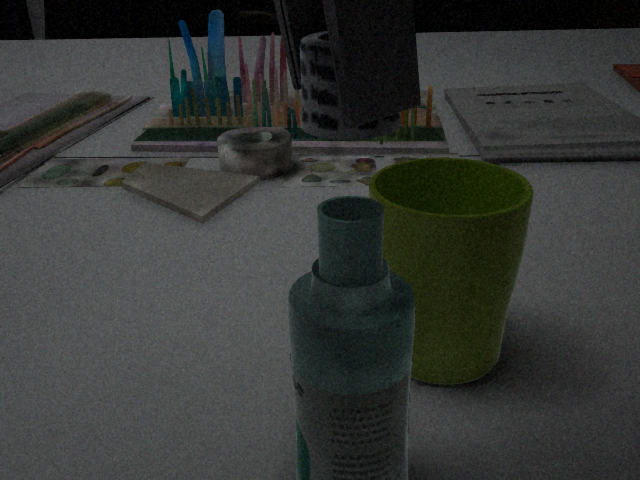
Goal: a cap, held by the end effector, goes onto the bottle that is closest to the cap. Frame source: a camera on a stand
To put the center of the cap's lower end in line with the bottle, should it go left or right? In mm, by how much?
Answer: Left, 0.3 mm

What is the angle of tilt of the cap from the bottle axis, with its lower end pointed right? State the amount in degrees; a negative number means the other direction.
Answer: 0.9

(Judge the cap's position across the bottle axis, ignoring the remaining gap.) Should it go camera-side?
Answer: No.
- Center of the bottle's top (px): (350, 208)
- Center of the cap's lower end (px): (350, 123)
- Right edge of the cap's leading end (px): (401, 122)
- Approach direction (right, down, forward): [0.03, 0.89, 0.45]
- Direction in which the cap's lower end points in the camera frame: [0.04, 0.89, 0.46]
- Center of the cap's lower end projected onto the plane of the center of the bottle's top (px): (351, 214)
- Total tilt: 1.2 deg
